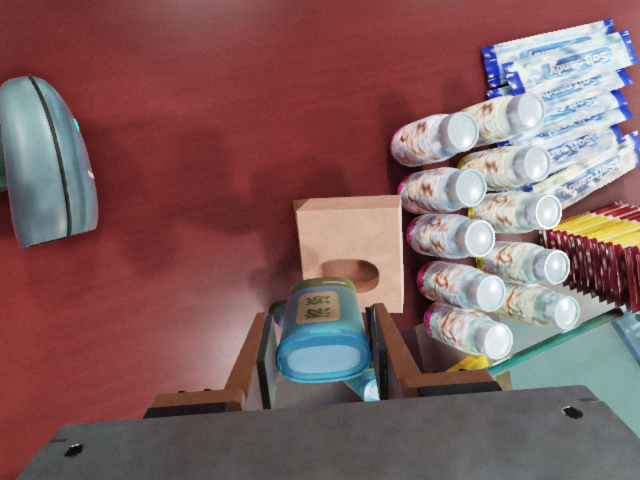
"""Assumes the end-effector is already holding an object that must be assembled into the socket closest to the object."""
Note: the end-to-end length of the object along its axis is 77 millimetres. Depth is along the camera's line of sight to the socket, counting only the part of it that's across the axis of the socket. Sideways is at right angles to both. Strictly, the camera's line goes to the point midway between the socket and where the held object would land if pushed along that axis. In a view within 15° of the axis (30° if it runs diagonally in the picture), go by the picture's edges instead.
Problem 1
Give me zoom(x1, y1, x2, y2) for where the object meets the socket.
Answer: zoom(220, 200, 430, 410)
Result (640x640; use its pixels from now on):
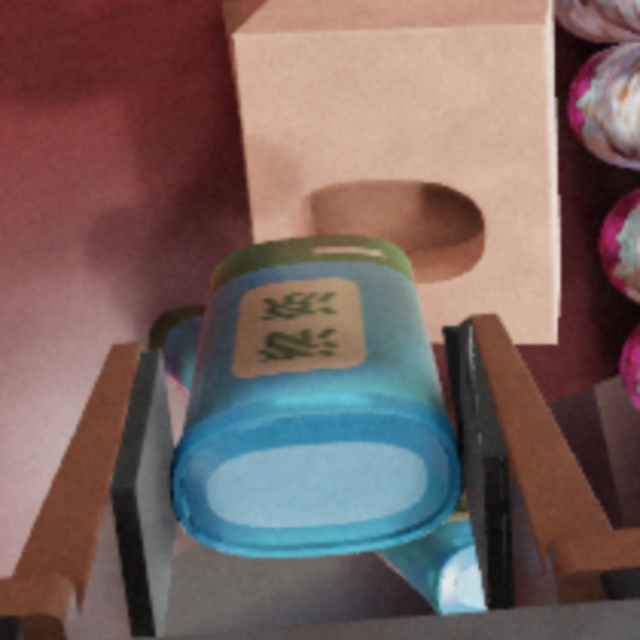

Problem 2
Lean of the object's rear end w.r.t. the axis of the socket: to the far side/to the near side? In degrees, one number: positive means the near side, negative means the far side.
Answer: 8.5

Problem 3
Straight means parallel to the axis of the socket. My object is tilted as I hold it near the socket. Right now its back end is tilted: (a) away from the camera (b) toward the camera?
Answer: b

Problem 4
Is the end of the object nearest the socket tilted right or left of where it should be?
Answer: left

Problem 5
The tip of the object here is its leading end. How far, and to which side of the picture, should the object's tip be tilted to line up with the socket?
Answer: 9.3° to the right

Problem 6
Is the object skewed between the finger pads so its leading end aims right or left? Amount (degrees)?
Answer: right, 0.3°

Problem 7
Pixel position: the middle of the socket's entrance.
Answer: [387, 233]

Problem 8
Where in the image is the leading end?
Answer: [312, 288]

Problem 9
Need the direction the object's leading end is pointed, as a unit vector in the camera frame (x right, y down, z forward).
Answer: [0.00, -0.23, 0.97]

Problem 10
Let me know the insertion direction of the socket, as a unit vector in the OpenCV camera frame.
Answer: [0.20, -0.30, 0.93]

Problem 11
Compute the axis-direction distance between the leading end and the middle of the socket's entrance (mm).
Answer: 37.8 mm

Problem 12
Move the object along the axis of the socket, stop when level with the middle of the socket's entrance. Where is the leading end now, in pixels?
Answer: [346, 216]

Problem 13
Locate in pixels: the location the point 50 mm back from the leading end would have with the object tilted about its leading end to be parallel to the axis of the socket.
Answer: [250, 420]
